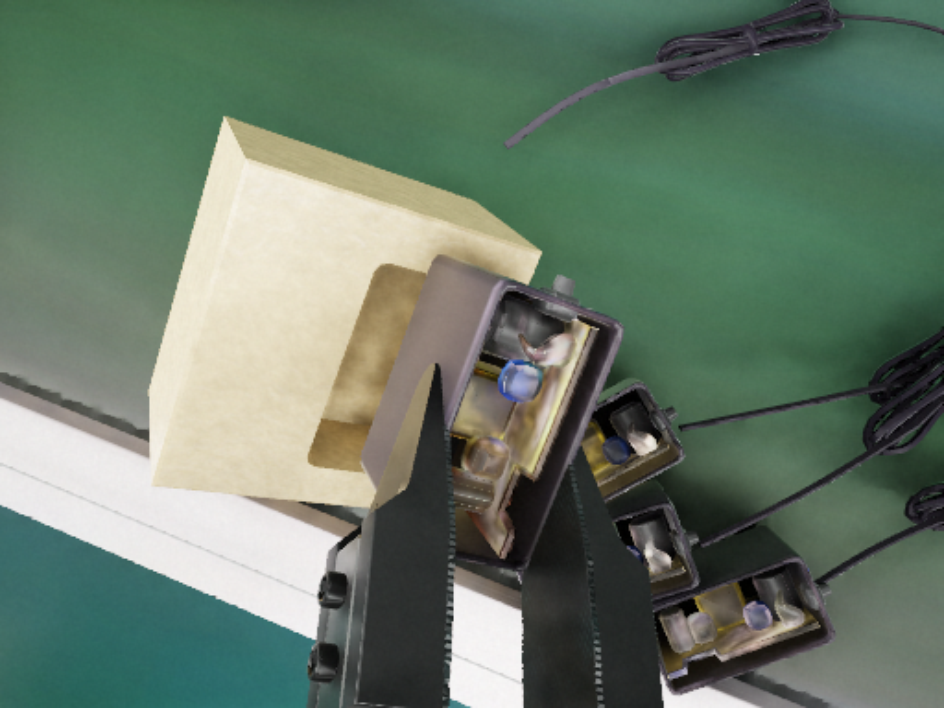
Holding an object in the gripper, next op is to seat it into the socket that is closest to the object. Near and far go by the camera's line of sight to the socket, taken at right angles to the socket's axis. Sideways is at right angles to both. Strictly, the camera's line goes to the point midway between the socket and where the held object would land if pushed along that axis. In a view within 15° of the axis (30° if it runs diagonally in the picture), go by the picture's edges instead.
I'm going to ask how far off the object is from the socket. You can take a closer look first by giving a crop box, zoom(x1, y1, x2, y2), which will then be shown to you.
zoom(150, 170, 640, 660)
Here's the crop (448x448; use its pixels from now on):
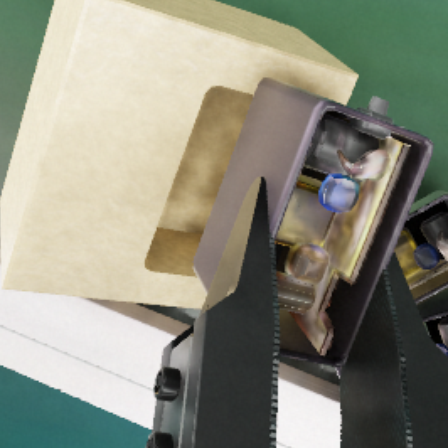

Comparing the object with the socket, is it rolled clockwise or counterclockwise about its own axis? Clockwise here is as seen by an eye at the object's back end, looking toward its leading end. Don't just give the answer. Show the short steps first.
Across its leading end, its midline runs from (237, 280) to (309, 91)
Matched to the socket, that would run from (243, 281) to (303, 89)
So it's rolled about 3° clockwise
Answer: clockwise

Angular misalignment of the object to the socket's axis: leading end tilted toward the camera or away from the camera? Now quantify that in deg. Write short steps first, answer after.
If it were straight, the object would be seen about 35° from end-on
It's seen about 23° from end-on
Its back end leans 35 - 23 = 12° toward the camera, so its leading end points away from the camera
Answer: 12° away

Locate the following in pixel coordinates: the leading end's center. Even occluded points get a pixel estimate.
(272, 187)

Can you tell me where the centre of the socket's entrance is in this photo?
(226, 191)

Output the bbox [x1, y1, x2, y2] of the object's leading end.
[188, 72, 355, 292]

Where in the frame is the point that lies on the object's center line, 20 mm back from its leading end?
(300, 211)

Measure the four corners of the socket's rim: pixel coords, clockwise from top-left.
(209, 82), (313, 111), (241, 282), (141, 270)

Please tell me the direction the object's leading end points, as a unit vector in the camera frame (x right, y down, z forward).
[-0.33, -0.23, 0.92]

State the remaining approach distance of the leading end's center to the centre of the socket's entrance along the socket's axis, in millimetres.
8.6 mm

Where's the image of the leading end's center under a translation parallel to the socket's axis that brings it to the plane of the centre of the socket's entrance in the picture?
(261, 171)

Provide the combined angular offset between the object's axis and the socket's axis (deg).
13

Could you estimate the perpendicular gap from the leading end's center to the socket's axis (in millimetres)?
10.0
